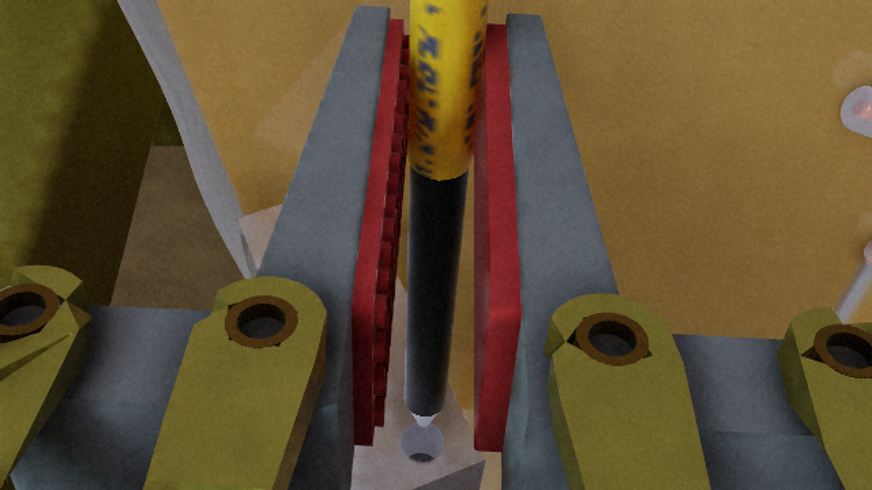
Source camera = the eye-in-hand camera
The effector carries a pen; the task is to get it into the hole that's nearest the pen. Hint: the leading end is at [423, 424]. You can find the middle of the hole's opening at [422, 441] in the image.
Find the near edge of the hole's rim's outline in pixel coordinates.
[421, 462]
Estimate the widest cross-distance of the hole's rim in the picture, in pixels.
43 px
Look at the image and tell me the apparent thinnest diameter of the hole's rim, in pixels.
41 px
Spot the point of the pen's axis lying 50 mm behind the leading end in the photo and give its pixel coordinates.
[430, 310]
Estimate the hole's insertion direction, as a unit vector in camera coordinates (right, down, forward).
[-0.04, 0.53, 0.84]
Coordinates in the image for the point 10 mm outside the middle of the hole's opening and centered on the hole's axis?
[423, 425]
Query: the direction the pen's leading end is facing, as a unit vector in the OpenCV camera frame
[-0.04, 0.58, 0.81]
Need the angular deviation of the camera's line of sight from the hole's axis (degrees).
21 deg
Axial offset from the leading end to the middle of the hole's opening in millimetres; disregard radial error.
1.1 mm
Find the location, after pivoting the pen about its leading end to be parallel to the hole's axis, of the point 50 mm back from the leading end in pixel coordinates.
[430, 323]
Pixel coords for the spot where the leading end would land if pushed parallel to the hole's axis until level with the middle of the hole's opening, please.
[423, 426]
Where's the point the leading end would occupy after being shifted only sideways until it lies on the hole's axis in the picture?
[422, 440]
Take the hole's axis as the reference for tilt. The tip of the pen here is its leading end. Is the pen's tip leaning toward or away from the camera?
It's leaning toward the camera.
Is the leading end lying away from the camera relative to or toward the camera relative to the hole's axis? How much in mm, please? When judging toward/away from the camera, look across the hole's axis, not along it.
Away, 3.7 mm
